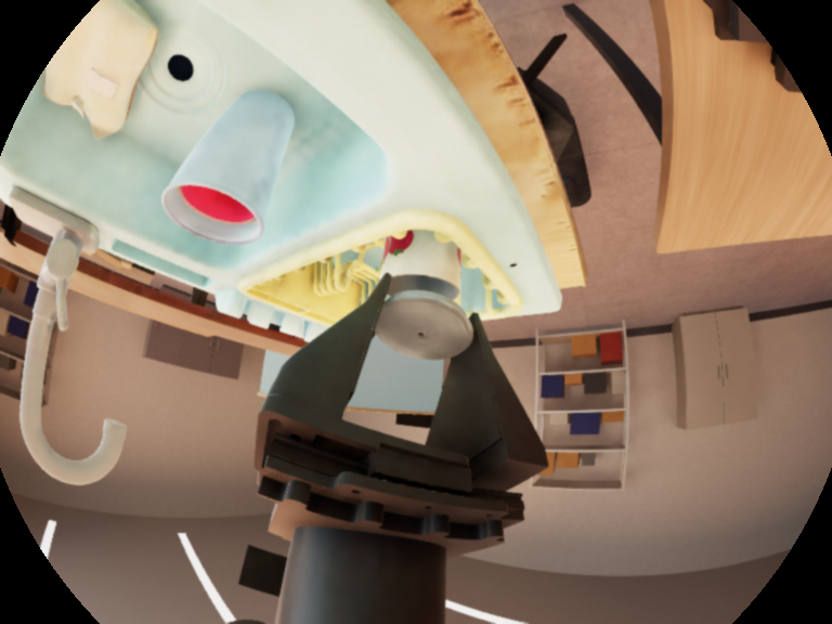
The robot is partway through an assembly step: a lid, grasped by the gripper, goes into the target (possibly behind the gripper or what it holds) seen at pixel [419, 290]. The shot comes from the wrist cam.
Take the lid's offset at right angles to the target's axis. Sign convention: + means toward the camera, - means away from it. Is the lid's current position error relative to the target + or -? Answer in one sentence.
The error is +.
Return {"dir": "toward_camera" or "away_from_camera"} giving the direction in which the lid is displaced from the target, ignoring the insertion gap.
{"dir": "toward_camera"}
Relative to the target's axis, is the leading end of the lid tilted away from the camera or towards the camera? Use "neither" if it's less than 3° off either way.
Away
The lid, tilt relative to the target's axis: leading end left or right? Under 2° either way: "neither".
Right
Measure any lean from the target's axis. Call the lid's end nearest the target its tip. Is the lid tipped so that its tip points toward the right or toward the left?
Its tip points toward the right.
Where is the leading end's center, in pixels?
[424, 320]
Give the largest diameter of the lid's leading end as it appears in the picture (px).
89
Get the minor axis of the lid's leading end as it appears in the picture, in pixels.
54
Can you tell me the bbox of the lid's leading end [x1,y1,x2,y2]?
[380, 289, 468, 346]
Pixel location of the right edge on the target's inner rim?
[457, 293]
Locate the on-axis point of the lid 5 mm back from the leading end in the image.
[422, 329]
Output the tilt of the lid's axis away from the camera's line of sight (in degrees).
53
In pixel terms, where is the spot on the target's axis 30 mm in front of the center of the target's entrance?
[415, 344]
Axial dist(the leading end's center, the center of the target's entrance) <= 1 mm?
No
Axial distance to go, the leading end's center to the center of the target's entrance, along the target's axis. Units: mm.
22.7 mm
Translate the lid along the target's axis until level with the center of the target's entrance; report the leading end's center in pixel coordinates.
[427, 276]
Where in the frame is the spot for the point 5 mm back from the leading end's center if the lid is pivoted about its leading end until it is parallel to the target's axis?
[423, 331]
